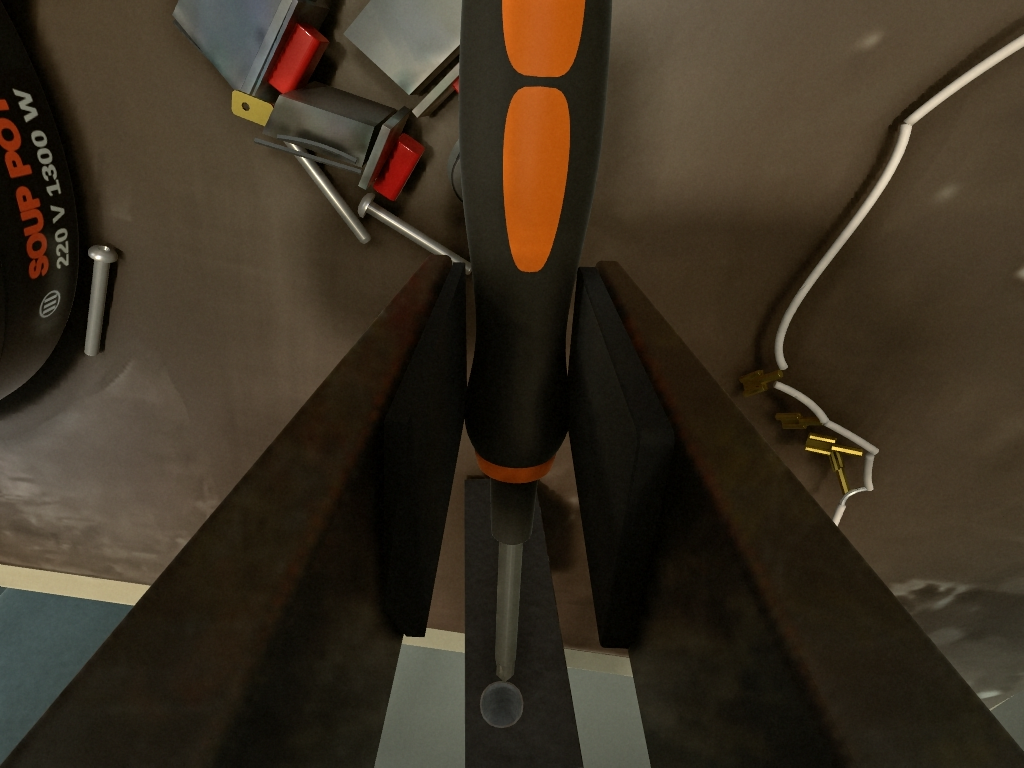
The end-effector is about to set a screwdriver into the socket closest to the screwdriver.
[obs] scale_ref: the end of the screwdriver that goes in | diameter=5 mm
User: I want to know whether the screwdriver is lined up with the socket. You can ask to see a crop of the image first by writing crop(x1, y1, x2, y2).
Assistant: crop(420, 598, 590, 768)
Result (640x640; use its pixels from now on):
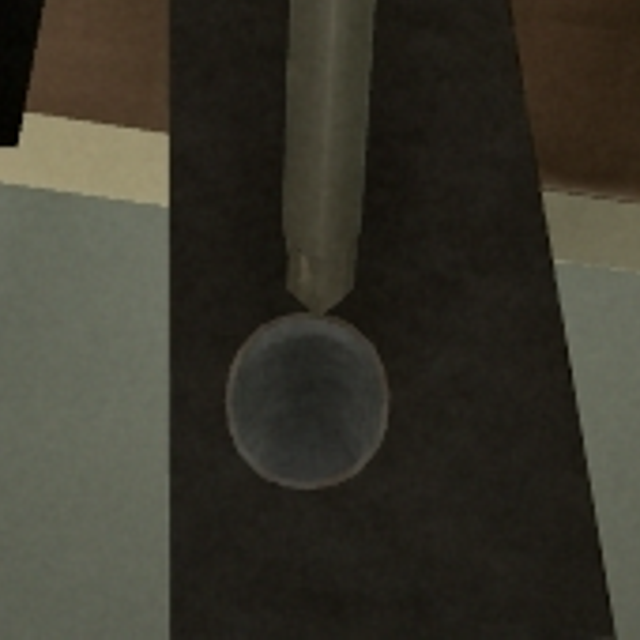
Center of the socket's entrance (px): (307, 397)
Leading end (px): (317, 308)
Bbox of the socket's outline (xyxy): [231, 318, 382, 482]
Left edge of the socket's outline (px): (231, 393)
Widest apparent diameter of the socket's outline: 163 px
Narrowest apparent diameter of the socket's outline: 150 px
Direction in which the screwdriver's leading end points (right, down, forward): [-0.04, 0.91, 0.42]
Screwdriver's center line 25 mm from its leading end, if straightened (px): (328, 87)
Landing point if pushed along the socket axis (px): (313, 400)
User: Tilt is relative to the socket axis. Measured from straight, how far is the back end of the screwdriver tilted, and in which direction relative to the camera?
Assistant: 9°, away from the camera
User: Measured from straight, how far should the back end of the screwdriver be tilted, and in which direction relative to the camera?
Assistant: 9°, toward the camera
